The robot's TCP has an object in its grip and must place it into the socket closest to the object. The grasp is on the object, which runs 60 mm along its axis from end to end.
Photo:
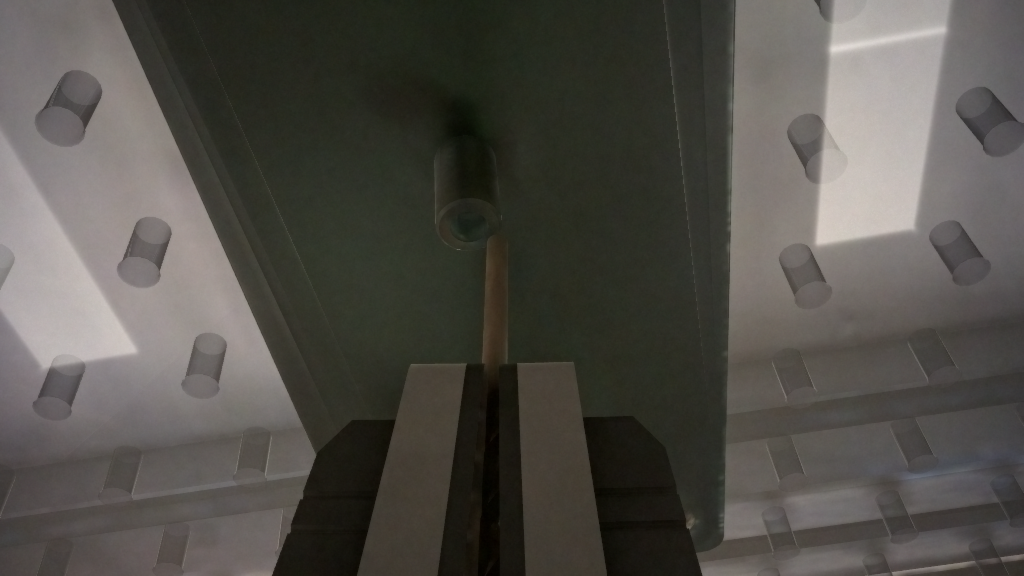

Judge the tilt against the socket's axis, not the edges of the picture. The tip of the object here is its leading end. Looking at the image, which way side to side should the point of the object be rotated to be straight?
Left
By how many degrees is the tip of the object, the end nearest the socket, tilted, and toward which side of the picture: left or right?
4° to the right
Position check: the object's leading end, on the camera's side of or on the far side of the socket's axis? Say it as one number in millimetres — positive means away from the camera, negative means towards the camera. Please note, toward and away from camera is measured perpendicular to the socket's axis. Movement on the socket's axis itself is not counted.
1
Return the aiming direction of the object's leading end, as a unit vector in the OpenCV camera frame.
[0.00, -0.57, 0.82]
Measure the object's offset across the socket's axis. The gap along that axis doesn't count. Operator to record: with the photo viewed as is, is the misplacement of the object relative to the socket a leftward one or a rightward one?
Rightward
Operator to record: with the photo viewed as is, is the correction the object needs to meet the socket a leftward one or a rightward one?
Leftward
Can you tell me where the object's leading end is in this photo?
(497, 242)
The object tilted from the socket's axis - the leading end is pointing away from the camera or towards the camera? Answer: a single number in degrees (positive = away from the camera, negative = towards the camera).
7
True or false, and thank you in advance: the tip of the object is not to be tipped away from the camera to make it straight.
True
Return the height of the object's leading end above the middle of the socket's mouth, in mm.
2 mm
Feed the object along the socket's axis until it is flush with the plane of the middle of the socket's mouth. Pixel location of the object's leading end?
(496, 231)
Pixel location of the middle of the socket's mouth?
(469, 227)
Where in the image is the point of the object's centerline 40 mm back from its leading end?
(491, 494)
